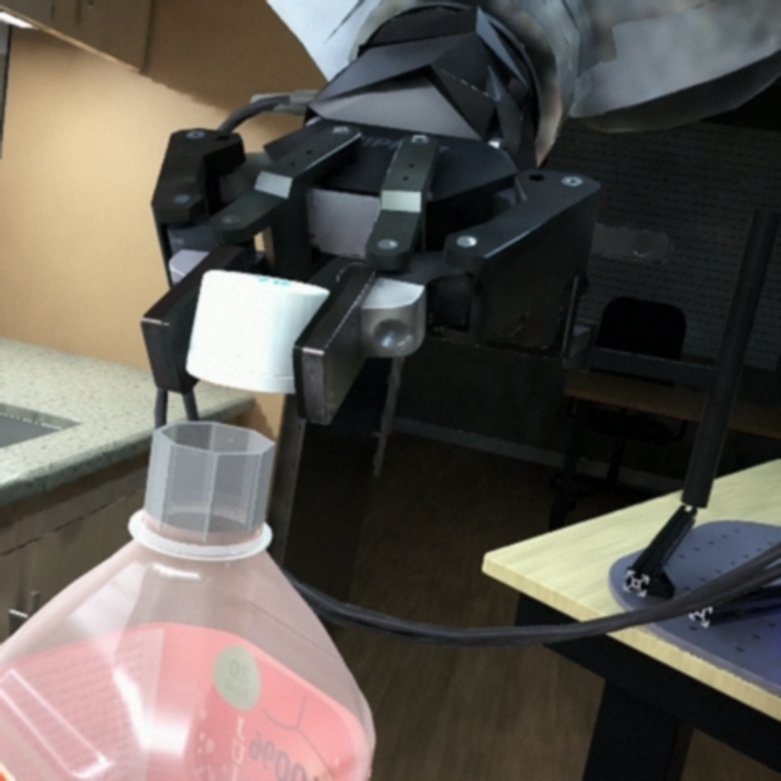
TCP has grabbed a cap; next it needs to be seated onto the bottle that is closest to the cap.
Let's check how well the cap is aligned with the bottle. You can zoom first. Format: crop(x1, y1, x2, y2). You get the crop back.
crop(80, 220, 360, 500)
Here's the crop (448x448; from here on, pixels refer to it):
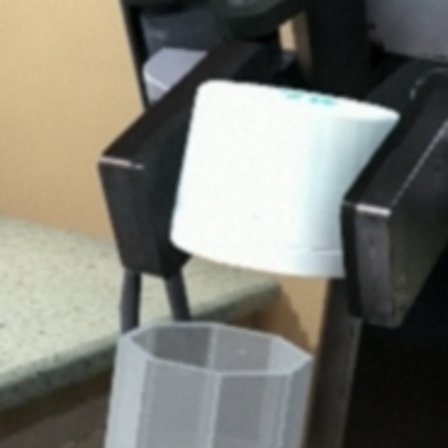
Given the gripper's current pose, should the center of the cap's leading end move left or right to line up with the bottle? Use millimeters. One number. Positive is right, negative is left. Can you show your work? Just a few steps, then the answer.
Lower end at (281, 253), bottle at (217, 347)
Gap along the axis ≈ 12.5 mm
Pushed straight on, it lands at (269, 333)
Its miss has a component of 49.5 px right
Scale that way ≈ 6.93 px/mm
Offset = 49.5 / 6.93 = 7.1 mm
So: -7.1
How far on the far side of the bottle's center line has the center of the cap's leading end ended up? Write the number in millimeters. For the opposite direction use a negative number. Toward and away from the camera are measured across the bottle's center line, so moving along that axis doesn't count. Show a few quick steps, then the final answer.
Lower end at (281, 253), bottle at (217, 347)
Gap along the axis ≈ 12.5 mm
Pushed straight on, it lands at (269, 333)
Its miss has a component of 20.7 px away from the camera
Scale that way ≈ 1.76 px/mm
Offset = 20.7 / 1.76 = 11.8 mm
So: +11.8
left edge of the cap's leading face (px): (170, 238)
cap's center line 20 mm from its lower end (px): (299, 121)
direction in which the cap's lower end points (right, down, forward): [-0.17, 0.97, 0.17]
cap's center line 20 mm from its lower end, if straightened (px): (300, 121)
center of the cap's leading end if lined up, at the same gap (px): (229, 262)
